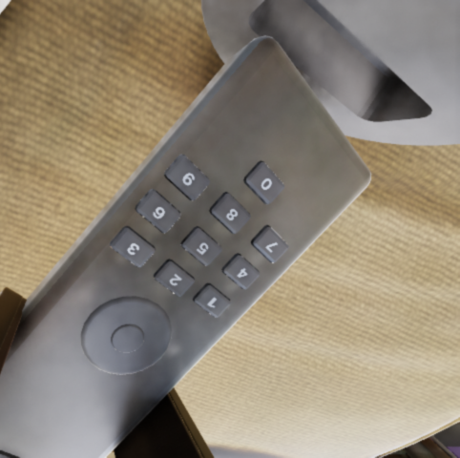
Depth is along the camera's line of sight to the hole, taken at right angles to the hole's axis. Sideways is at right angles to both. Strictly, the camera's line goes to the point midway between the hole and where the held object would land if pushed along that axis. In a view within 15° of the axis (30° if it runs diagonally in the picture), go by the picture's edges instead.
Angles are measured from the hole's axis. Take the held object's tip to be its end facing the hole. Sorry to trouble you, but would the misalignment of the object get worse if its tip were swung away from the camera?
Yes
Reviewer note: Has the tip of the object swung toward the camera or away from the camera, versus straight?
The tip has swung 8.6° away from the camera.
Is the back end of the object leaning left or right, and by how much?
Left, 10.1°
